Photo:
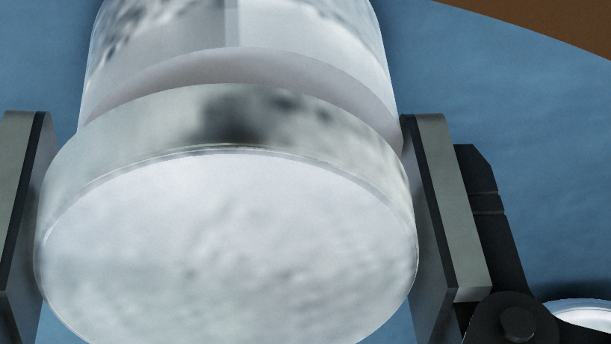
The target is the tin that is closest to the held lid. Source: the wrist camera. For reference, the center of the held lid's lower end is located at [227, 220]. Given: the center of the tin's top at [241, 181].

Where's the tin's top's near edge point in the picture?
[239, 45]
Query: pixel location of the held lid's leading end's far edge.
[231, 323]
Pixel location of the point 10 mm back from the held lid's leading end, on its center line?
[228, 269]
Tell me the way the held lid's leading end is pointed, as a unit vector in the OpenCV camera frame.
[-0.05, -0.74, 0.67]
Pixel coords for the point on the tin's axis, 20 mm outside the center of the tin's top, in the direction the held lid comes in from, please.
[243, 270]
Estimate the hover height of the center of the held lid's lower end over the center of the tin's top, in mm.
9.7 mm
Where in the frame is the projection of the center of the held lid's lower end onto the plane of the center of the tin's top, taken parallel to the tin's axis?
[227, 179]
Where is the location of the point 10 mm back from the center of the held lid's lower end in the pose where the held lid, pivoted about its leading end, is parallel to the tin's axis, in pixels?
[228, 267]
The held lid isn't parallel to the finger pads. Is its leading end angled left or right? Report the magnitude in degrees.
0°
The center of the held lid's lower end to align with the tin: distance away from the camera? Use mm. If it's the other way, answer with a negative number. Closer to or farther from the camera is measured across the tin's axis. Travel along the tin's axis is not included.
0.5
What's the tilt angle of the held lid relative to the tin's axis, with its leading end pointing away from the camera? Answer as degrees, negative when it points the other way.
-3
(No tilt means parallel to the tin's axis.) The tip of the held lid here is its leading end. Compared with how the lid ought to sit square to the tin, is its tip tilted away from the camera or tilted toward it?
Toward it
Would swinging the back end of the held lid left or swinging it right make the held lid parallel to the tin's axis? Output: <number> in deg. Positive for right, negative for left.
0
